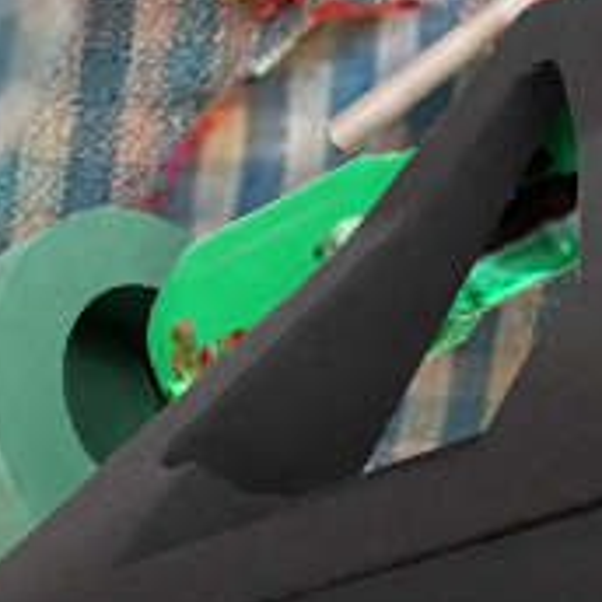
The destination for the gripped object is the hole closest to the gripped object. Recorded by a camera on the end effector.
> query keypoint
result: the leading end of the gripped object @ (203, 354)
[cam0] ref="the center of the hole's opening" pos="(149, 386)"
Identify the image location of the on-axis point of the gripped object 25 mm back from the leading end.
(348, 278)
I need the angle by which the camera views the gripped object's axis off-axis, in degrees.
44.9
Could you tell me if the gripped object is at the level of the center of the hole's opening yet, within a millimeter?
no
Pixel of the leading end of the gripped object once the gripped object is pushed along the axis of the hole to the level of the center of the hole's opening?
(180, 366)
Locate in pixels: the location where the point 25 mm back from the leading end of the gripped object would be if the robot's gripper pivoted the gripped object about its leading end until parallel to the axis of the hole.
(351, 278)
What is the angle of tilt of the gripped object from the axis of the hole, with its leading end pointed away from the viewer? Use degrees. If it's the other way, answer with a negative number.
1.0
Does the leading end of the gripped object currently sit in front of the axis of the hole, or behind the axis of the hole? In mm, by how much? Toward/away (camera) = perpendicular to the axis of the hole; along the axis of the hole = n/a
6 mm behind
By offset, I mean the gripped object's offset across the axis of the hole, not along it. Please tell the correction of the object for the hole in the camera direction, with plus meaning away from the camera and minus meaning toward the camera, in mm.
-6 mm
